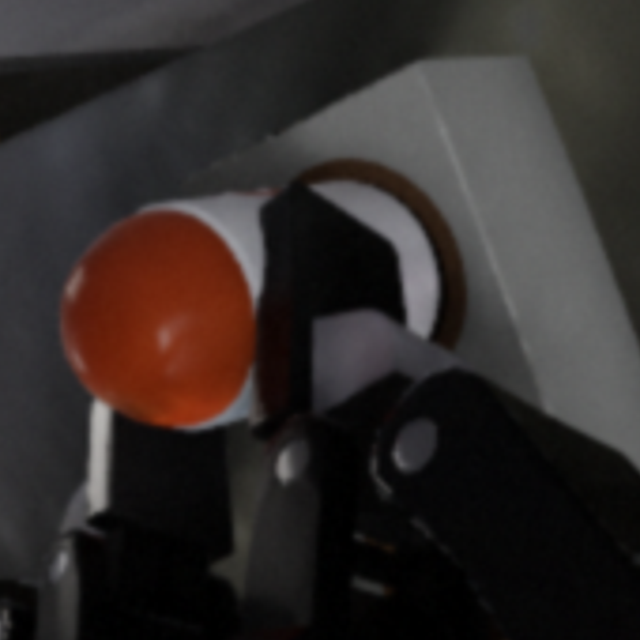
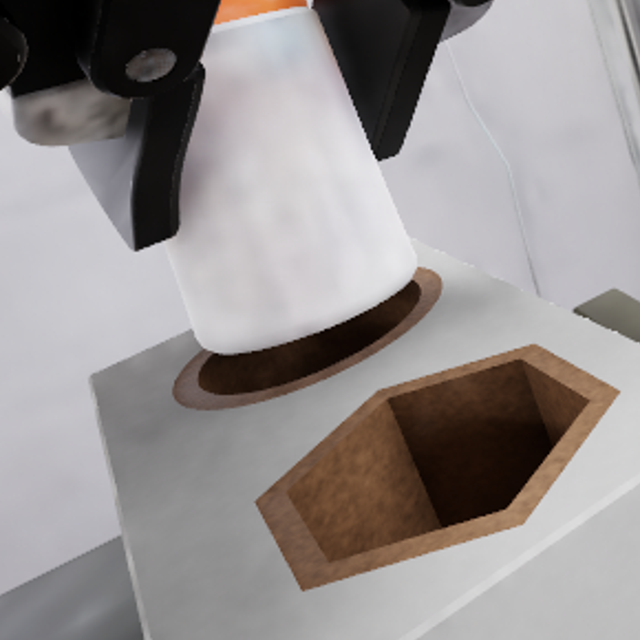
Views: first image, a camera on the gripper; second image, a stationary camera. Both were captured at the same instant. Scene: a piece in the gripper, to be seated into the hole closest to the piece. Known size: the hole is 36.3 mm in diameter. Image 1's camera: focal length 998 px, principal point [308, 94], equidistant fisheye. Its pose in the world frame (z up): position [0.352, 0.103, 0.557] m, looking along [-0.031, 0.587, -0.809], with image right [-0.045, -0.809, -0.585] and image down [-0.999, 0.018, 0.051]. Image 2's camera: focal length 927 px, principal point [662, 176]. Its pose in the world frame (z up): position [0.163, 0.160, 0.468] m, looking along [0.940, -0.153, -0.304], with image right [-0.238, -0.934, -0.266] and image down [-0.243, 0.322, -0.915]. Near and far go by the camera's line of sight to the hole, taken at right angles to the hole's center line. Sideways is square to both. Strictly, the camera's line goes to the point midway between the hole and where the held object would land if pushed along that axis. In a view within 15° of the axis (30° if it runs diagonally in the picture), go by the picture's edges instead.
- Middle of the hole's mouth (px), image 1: [355, 282]
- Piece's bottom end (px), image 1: [353, 282]
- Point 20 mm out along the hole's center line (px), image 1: [286, 307]
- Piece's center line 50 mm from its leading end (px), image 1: [150, 321]
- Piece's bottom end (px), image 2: [316, 308]
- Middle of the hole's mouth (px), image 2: [312, 329]
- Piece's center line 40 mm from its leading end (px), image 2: [225, 73]
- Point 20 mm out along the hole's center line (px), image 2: [264, 219]
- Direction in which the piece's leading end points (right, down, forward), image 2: [0.27, 0.94, 0.21]
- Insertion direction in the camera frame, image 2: [0.27, 0.91, 0.30]
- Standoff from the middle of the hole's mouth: 3 mm
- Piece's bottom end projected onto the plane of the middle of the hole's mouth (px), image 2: [322, 324]
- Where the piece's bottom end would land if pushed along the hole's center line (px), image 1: [362, 278]

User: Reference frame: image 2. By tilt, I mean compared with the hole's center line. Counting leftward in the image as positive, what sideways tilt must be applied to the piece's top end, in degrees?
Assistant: 2°

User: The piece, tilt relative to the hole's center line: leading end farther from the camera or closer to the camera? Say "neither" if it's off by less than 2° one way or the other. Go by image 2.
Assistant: Closer

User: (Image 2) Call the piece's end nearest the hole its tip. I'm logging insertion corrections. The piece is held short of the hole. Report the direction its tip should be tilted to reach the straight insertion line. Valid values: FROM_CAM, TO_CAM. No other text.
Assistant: FROM_CAM
